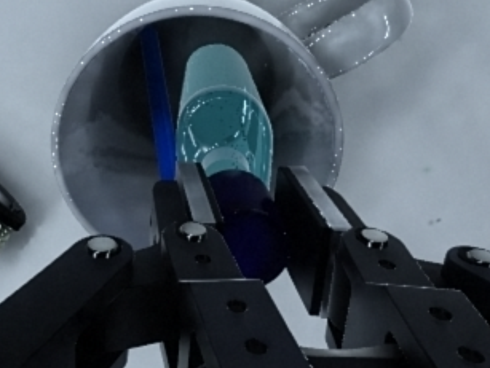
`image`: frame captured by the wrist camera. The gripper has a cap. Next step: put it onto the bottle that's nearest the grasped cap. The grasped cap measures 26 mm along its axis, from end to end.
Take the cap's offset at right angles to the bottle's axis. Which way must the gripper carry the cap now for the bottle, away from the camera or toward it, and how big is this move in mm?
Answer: Toward the camera, 2.7 mm.
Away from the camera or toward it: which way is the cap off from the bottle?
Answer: away
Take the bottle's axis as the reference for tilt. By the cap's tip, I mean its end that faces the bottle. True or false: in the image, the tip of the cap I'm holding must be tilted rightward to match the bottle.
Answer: True
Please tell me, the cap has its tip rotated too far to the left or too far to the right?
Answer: Too far to the left.
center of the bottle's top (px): [224, 170]
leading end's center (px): [231, 203]
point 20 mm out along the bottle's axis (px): [227, 196]
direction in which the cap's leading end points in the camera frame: [0.06, -0.34, 0.94]
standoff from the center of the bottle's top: 1.93 cm
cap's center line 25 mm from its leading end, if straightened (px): [235, 247]
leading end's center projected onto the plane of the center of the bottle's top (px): [228, 177]
